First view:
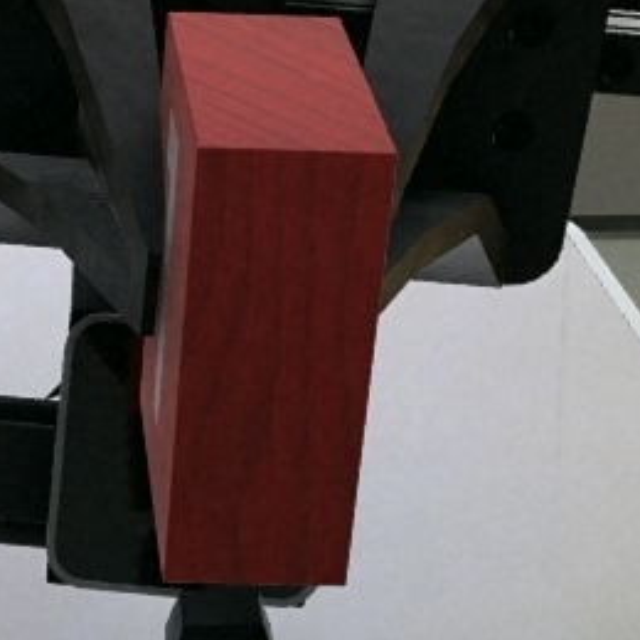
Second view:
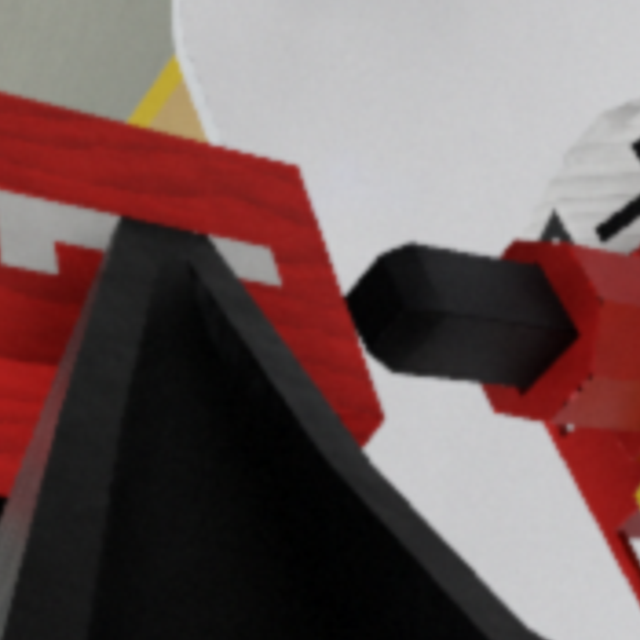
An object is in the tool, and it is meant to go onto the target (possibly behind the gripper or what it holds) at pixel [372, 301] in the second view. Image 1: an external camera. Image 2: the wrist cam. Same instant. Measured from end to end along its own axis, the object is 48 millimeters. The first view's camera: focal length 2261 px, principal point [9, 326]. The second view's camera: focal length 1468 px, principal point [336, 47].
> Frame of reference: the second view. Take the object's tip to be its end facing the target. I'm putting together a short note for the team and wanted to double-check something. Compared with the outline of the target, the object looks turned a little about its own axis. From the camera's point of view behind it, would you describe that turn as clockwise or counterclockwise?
Counterclockwise
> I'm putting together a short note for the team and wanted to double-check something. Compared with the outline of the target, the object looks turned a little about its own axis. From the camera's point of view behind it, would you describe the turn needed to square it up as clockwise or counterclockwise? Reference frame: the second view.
Clockwise
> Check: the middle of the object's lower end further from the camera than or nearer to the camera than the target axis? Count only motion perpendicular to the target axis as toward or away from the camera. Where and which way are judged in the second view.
Nearer
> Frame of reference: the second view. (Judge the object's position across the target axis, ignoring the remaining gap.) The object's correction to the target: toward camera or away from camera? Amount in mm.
Away from camera, 2.1 mm.
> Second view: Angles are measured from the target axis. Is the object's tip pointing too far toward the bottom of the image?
Yes
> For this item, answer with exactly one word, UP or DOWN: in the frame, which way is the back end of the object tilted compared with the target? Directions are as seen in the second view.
UP
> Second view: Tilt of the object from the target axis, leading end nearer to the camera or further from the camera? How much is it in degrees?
Nearer, 8°
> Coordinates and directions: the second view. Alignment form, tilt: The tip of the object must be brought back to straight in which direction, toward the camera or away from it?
The tip must be brought back 8° away from the camera.
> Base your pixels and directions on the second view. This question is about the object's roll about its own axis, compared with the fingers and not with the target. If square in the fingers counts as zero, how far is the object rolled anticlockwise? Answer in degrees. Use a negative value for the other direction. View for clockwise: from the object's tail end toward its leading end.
5
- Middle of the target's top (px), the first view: [219, 607]
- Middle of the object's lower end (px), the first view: [235, 487]
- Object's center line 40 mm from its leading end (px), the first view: [267, 150]
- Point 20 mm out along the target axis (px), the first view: [220, 437]
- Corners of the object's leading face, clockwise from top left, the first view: [139, 399], [299, 404], [346, 588], [162, 583]
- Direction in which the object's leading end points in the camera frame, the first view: [-0.04, 0.90, 0.44]
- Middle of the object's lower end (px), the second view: [301, 335]
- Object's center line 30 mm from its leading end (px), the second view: [63, 292]
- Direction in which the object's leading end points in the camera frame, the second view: [0.84, 0.25, 0.48]
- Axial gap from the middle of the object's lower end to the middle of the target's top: 12.1 mm
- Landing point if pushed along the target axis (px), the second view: [378, 345]
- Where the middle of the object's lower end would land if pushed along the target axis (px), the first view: [235, 587]
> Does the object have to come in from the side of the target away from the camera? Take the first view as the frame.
Yes
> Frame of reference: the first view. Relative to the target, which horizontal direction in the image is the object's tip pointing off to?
Left
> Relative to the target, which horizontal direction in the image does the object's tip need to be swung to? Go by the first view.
Right
